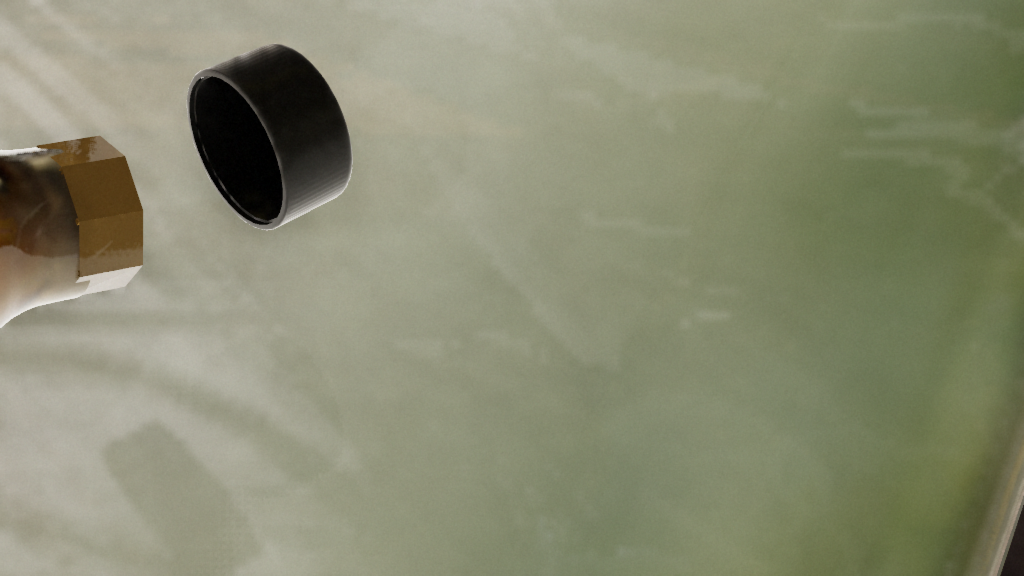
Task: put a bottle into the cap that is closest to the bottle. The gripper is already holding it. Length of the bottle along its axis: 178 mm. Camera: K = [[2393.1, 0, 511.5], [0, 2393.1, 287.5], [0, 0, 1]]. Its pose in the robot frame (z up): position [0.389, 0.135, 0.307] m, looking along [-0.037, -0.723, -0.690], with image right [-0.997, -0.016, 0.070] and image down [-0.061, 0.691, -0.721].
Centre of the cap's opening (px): (236, 151)
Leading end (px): (113, 211)
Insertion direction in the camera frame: [0.77, -0.40, 0.50]
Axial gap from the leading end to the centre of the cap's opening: 25.9 mm
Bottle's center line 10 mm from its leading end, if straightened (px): (62, 234)
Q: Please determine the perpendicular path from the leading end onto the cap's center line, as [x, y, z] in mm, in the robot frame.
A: [0.5, -0.6, 0.2]
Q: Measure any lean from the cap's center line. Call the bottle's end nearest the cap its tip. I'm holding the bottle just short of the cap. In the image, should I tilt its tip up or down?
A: Up
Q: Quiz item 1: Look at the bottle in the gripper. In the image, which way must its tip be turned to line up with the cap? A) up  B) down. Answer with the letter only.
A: A
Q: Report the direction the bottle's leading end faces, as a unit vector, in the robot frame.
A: [-0.84, -0.51, -0.19]
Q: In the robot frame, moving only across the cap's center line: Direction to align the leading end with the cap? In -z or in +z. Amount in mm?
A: +z, 0.2 mm
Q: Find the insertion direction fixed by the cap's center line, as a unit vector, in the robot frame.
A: [-0.76, -0.65, -0.01]
